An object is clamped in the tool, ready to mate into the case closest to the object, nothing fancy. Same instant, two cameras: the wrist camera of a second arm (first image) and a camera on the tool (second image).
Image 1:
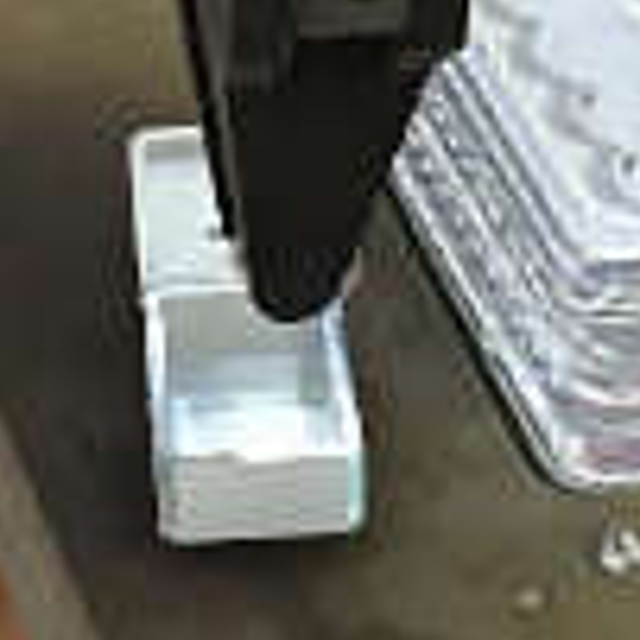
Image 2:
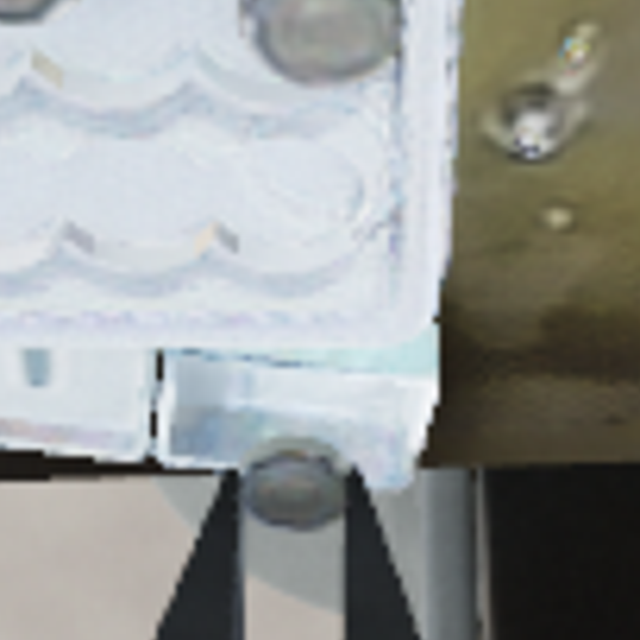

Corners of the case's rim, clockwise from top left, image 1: [158, 295], [323, 286], [348, 445], [172, 456]
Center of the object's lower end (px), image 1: [293, 276]
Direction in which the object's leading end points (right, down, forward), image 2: [-0.02, -0.76, 0.65]
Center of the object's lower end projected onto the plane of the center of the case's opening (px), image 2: [297, 396]
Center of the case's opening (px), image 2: [293, 422]
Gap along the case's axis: 9.6 mm
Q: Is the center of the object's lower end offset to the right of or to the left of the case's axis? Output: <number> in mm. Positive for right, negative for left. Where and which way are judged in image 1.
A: +3.9
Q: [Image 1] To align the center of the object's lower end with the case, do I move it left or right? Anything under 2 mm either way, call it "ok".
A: Left
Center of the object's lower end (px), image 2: [294, 471]
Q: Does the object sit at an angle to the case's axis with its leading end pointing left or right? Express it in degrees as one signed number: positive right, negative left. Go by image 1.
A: -3
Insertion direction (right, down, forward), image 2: [0.00, -0.79, 0.61]
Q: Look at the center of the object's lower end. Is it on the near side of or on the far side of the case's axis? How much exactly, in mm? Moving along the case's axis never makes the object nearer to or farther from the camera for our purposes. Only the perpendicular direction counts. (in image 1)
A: Far side, 0.4 mm
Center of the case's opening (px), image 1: [250, 368]
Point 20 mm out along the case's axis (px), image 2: [286, 582]
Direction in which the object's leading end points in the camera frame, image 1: [-0.08, 0.88, 0.47]
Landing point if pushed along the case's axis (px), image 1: [293, 364]
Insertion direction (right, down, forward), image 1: [-0.02, 0.88, 0.47]
